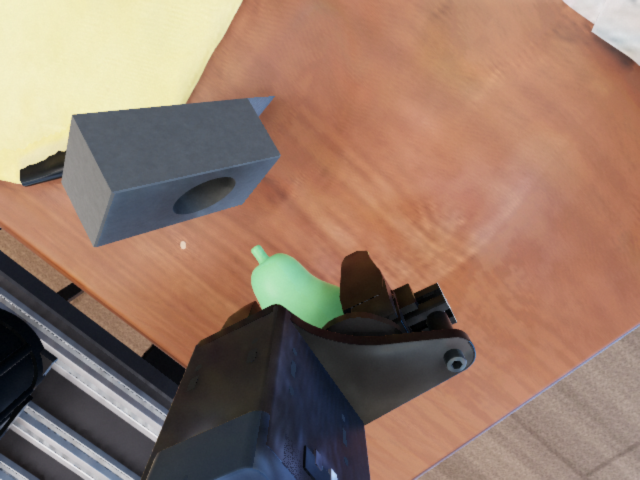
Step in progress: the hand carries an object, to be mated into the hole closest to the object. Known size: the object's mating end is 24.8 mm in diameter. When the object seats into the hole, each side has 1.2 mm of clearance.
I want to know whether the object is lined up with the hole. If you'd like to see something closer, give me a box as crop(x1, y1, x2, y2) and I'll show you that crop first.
crop(100, 100, 350, 350)
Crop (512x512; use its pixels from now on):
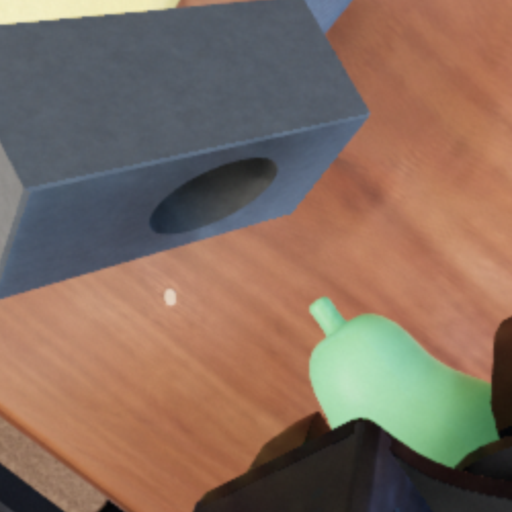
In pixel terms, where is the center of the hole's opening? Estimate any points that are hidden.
(214, 197)
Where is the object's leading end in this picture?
(316, 301)
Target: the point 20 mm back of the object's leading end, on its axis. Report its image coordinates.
(377, 386)
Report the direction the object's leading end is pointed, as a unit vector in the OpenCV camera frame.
[-0.58, -0.81, 0.03]
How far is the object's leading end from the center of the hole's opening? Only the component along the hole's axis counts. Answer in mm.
28.4 mm
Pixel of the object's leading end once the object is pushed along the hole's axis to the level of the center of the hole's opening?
(247, 176)
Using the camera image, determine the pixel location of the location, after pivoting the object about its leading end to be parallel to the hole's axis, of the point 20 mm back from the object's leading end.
(367, 392)
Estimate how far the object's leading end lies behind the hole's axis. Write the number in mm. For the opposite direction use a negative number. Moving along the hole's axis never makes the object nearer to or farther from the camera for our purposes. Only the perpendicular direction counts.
-1.9
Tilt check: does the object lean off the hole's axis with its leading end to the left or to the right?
left
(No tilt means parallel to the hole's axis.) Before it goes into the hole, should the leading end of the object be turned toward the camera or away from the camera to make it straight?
away
